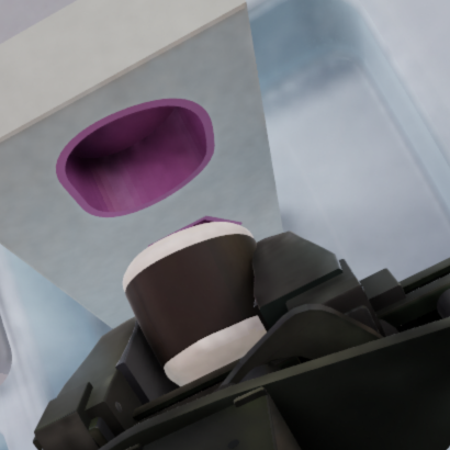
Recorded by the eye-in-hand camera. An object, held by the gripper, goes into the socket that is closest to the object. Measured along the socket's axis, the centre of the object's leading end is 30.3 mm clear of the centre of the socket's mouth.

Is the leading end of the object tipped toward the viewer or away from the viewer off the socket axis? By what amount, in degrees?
Toward, 1 deg

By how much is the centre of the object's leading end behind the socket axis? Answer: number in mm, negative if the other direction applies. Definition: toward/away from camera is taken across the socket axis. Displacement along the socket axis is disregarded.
-2

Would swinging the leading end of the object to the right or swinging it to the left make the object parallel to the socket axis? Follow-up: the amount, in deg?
0 deg

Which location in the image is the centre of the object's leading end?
[181, 253]

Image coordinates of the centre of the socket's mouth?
[138, 162]

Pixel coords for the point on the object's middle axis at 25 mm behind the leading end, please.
[222, 340]

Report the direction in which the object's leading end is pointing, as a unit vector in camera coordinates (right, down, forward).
[-0.39, -0.87, 0.29]

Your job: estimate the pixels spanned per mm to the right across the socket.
3.7

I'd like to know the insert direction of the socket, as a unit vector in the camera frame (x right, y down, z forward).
[-0.39, -0.87, 0.31]

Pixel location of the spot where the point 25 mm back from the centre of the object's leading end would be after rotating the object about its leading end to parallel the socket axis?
[222, 339]

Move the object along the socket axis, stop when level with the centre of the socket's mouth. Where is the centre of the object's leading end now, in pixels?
[135, 159]
